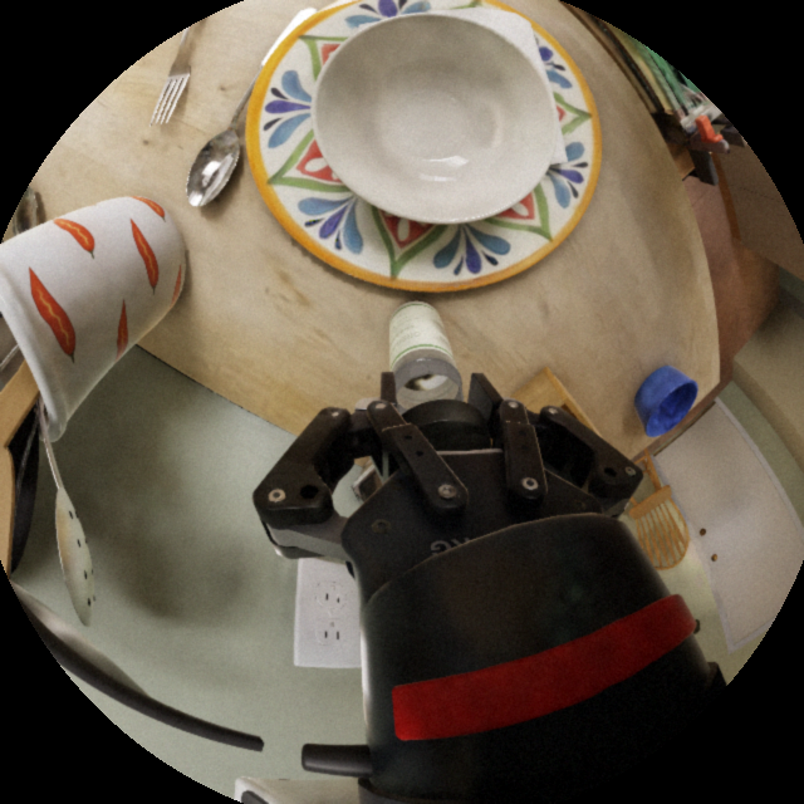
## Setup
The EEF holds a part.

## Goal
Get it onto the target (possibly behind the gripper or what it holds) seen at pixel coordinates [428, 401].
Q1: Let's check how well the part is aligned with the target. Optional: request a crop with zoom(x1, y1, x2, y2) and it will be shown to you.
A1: zoom(320, 260, 520, 460)
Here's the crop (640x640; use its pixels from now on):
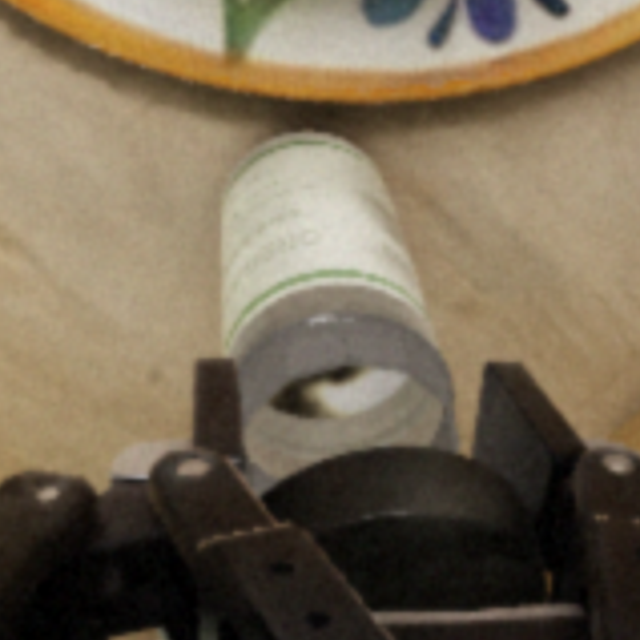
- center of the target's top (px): (347, 453)
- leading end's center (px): (380, 558)
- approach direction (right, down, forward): [-0.05, -0.66, 0.75]
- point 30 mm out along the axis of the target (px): (368, 569)
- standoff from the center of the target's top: 32.2 mm
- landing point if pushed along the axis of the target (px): (355, 432)

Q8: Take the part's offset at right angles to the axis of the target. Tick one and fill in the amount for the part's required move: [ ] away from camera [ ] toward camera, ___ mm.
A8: Away from camera, 4.8 mm

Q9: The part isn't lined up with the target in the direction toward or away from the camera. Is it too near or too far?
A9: Too near

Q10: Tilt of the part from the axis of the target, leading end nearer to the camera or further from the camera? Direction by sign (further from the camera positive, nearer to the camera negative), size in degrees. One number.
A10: -1.6
